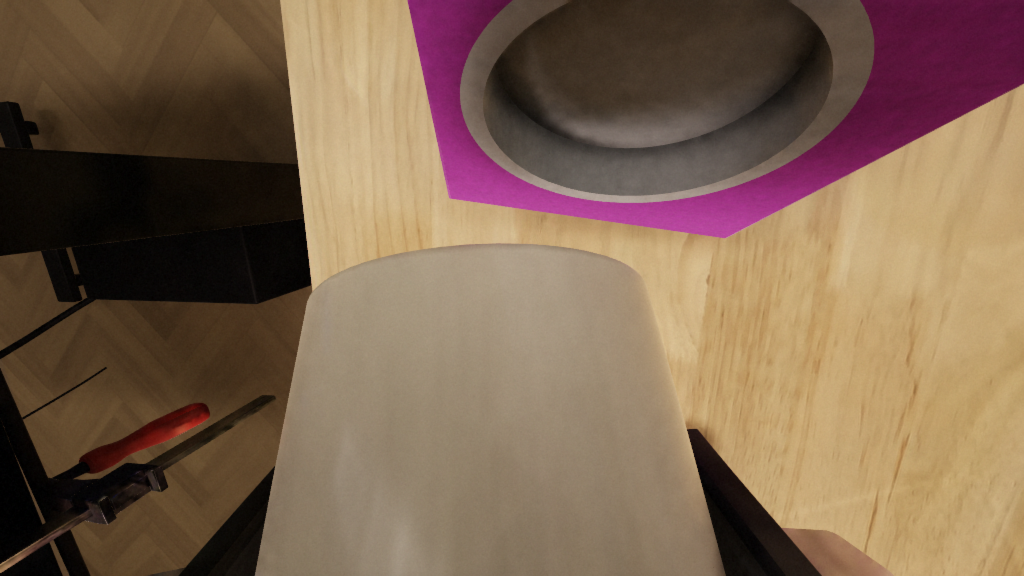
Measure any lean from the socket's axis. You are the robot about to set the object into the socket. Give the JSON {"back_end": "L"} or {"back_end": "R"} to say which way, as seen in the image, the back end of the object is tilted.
{"back_end": "R"}
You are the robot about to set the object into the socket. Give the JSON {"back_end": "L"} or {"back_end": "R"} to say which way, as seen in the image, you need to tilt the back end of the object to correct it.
{"back_end": "L"}
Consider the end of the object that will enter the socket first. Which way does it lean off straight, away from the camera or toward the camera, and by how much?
Away from the camera, 6°
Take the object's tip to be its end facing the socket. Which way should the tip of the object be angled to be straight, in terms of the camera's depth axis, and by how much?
Toward the camera, 6°
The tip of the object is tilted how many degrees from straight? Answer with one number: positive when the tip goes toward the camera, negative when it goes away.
-6°
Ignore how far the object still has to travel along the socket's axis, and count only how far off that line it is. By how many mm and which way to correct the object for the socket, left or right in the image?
30 mm right
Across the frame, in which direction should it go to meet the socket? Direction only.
right
